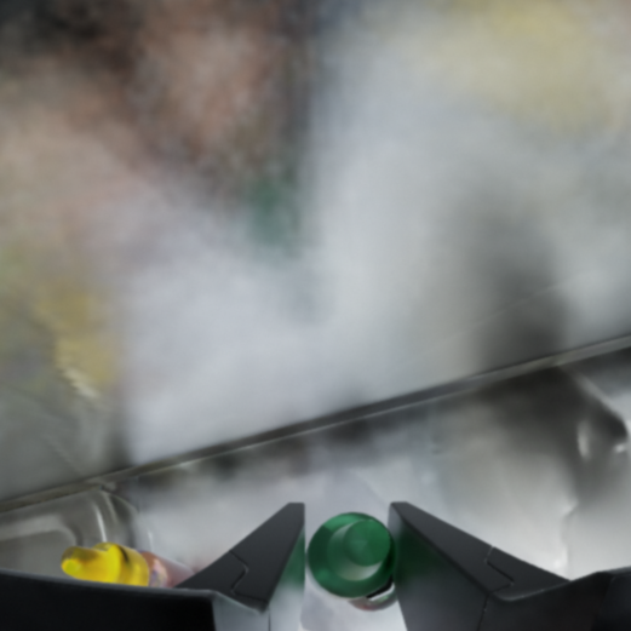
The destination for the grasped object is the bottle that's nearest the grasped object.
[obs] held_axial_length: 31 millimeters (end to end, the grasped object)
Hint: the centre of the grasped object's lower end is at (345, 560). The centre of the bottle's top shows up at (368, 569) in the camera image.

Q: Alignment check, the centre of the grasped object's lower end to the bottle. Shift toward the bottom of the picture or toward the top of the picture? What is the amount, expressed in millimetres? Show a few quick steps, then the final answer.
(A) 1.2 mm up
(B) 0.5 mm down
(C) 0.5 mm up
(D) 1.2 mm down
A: Lower end at (345, 560), bottle at (368, 569)
Gap along the axis ≈ 11.4 mm
Pushed straight on, it lands at (351, 566)
Its miss has a component of 4.5 px toward the top of the picture
Scale that way ≈ 3.6 px/mm
Offset = 4.5 / 3.6 = 1.2 mm
Answer: D
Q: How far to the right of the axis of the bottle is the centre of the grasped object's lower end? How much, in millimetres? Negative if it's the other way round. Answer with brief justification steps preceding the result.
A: Lower end at (345, 560), bottle at (368, 569)
Gap along the axis ≈ 11.4 mm
Pushed straight on, it lands at (351, 566)
Its miss has a component of 16.7 px left
Scale that way ≈ 3.65 px/mm
Offset = 16.7 / 3.65 = 4.6 mm
Answer: -4.6
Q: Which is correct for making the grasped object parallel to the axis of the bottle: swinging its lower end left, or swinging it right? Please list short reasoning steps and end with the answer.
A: Lower end at (345, 560)
30 mm back along its center line: (359, 540)
If it were straight, that would be at (321, 540)
The difference has a component of 37.4 px right
At about 5.34 px/mm, that's 37.4 / 5.34 = 7.0 mm
Its tail end leans asin(7.0 / 30) = 13° that way, so its lower end points left
Answer: right
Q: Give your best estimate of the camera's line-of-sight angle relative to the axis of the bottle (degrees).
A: 8
